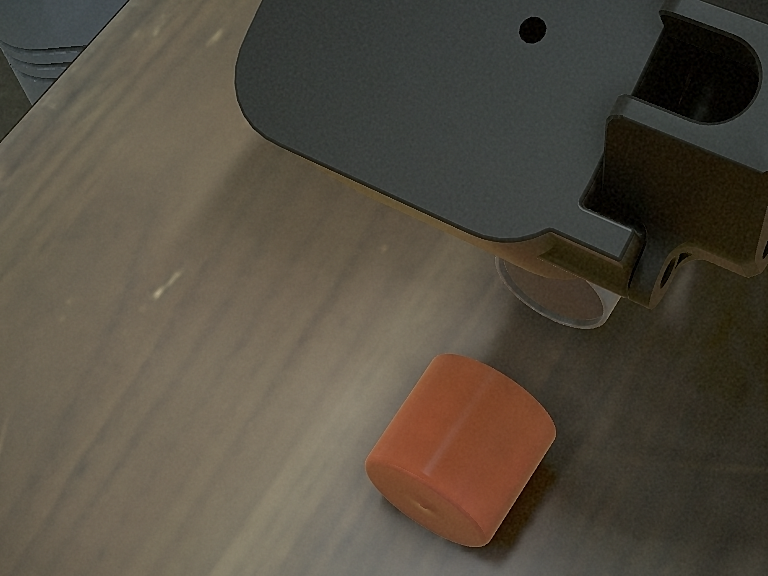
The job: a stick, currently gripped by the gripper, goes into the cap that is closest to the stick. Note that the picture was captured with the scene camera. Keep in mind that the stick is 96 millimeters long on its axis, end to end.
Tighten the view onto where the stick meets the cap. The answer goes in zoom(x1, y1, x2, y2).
zoom(270, 180, 600, 510)
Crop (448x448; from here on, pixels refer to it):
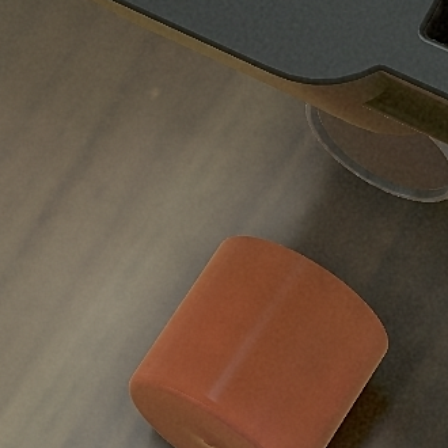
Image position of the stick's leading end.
[380, 146]
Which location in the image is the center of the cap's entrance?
[302, 298]
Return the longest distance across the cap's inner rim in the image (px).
184
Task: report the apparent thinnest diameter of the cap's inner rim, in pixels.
66
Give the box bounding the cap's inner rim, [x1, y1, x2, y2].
[224, 239, 383, 354]
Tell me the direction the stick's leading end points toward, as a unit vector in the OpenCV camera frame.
[-0.53, 0.75, -0.38]
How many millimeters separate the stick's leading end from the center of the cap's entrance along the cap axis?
23.1 mm
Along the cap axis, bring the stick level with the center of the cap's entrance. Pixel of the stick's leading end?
[296, 273]
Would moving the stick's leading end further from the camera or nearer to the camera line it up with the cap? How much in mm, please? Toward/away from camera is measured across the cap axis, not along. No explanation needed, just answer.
6.5 mm further
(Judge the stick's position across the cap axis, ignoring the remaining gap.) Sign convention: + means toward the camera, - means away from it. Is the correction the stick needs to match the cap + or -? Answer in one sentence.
The correction is -.
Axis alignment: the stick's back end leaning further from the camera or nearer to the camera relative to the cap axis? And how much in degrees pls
0°
